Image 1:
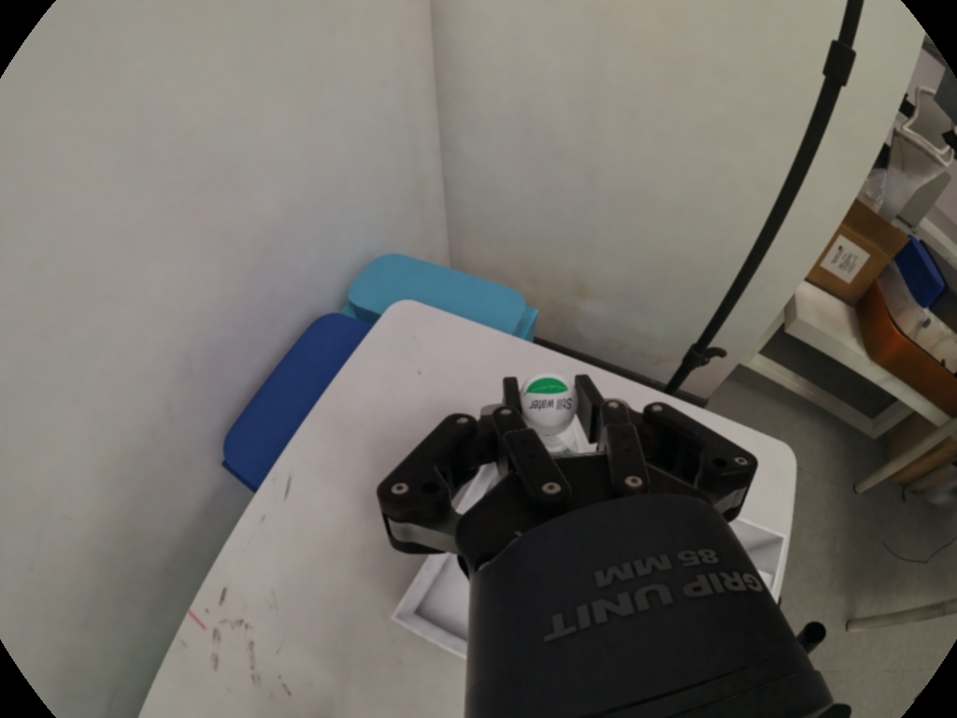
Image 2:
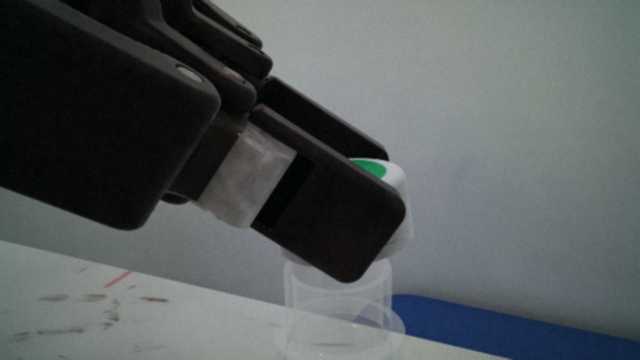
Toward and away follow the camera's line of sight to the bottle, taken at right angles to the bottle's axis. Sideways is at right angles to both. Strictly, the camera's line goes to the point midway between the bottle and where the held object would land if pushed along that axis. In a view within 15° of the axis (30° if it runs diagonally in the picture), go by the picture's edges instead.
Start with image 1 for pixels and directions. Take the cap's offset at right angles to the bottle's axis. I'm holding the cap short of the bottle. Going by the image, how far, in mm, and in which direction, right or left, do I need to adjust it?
6.5 mm, right

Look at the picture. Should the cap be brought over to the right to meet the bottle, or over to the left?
right

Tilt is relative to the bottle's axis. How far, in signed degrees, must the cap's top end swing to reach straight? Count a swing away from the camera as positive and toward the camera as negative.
+6°
